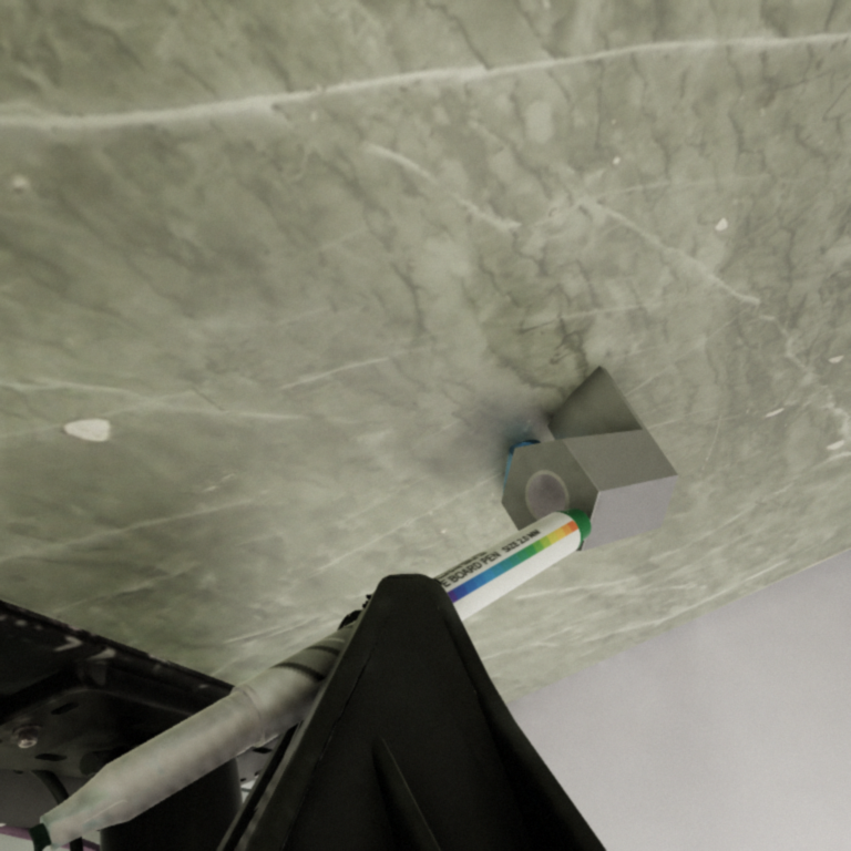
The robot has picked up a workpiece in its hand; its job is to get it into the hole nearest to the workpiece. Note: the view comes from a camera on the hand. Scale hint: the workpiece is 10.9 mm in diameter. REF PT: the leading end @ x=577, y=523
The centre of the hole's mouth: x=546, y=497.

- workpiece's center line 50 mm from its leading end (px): x=452, y=596
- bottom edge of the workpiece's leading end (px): x=583, y=539
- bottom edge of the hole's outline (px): x=552, y=520
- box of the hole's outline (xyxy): [528, 474, 565, 520]
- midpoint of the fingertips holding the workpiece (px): x=350, y=608
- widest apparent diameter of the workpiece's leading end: 35 px
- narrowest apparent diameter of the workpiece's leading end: 27 px
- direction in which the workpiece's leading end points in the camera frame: [0.68, -0.20, 0.70]
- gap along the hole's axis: 1.9 mm
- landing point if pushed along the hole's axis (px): x=581, y=522
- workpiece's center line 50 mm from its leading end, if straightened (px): x=437, y=559

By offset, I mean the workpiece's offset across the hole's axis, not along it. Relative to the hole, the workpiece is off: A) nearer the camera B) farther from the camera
A

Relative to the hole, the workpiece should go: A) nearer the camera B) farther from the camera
B

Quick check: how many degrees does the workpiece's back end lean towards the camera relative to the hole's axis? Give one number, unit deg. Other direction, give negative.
+2

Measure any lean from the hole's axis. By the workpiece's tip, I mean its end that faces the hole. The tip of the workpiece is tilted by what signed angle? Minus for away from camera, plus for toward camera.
-2°

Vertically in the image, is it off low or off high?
Low

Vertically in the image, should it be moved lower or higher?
Higher

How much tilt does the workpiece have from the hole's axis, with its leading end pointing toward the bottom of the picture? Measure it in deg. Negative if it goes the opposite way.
-9
